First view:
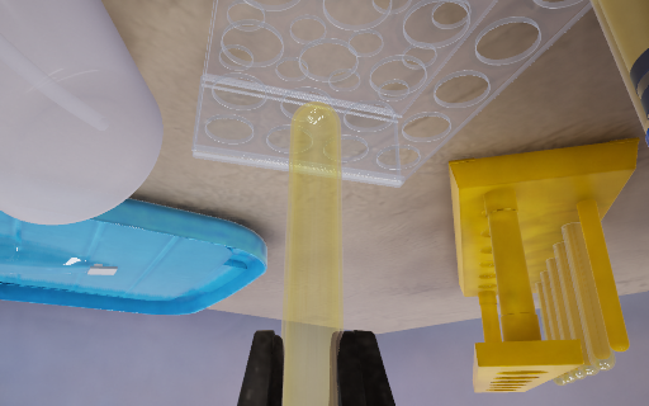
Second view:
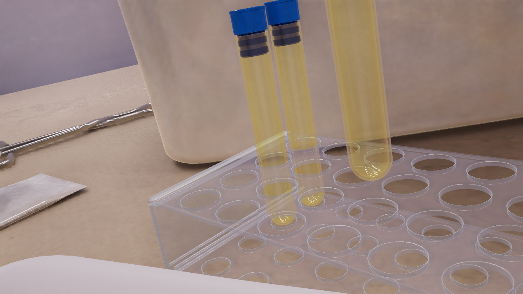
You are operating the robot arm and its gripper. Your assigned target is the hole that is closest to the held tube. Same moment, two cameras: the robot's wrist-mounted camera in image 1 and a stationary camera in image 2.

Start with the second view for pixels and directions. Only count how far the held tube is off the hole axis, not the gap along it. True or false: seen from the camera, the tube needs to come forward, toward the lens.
False
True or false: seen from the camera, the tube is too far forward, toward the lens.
True
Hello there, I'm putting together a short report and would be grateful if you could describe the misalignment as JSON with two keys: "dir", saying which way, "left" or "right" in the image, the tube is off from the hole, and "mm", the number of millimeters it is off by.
{"dir": "right", "mm": 1.1}
